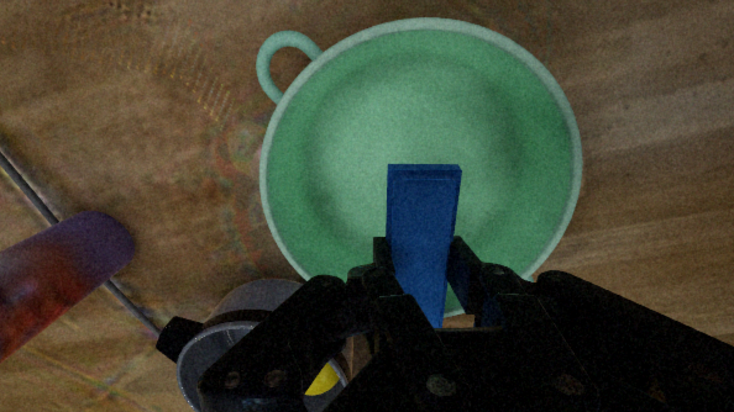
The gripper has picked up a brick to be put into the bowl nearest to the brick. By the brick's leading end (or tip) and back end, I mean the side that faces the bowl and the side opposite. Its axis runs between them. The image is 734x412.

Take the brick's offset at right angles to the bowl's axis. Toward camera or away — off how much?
28.0 mm away from the camera.
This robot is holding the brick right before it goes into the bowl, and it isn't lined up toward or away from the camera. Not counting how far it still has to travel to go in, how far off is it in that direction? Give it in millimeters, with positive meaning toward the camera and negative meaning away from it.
-28.0 mm
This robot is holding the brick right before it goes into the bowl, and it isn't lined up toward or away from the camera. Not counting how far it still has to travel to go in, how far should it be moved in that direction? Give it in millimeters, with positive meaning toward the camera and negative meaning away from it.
+28.0 mm
